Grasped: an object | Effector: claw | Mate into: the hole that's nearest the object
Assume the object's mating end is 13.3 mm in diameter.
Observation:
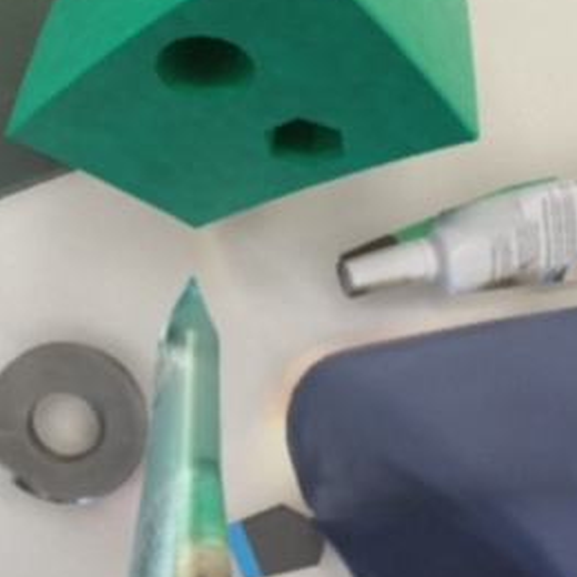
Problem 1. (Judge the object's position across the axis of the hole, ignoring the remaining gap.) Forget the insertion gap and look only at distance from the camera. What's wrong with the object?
Too far from the camera.

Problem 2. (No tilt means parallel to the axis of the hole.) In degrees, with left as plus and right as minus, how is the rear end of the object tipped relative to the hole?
-5°

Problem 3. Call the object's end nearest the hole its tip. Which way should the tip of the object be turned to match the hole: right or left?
Right

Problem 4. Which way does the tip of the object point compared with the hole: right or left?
Left

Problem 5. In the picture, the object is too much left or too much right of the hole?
Too much right

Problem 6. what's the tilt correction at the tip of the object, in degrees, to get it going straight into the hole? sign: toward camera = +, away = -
-6°

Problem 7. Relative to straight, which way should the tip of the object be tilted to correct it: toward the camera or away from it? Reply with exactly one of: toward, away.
away
